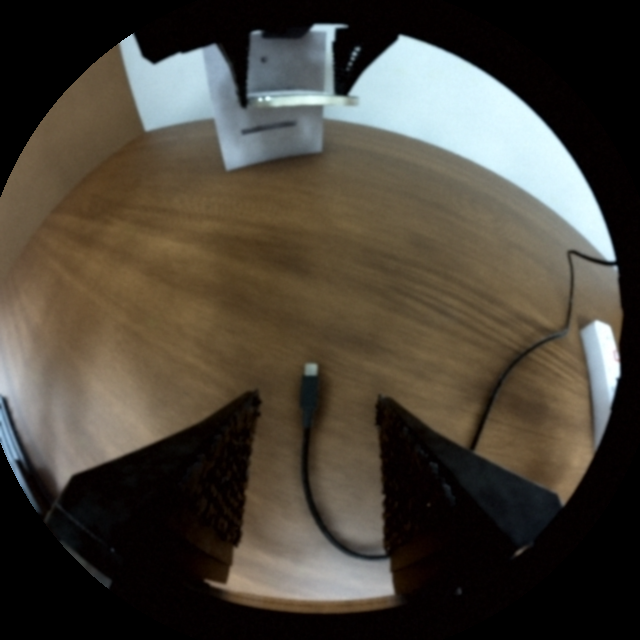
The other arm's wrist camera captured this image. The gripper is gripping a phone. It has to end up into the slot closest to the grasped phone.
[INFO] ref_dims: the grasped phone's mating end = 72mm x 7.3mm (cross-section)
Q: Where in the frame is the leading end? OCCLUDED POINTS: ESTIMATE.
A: x=265, y=94

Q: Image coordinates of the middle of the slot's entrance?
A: x=266, y=94

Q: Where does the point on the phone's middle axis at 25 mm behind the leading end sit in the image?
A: x=269, y=94

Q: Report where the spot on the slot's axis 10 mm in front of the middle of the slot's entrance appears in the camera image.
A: x=268, y=94

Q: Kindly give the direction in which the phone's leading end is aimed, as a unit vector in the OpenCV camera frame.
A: [-0.37, -0.79, 0.49]

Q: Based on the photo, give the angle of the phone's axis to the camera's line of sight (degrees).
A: 11

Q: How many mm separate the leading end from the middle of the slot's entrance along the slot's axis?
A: Can't tell exactly when looking along the axis: probably 0 to 11 mm. A look from the side would settle it.

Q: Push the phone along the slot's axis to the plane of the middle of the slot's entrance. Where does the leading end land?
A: x=265, y=94

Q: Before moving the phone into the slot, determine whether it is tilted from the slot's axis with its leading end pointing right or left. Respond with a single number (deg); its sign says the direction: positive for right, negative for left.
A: -1

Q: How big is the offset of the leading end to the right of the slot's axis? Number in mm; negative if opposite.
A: -1.5

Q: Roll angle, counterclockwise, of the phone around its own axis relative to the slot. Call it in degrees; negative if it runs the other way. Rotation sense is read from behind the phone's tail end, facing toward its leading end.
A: -3

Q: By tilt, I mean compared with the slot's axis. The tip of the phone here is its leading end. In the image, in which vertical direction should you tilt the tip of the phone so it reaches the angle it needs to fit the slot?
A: Up
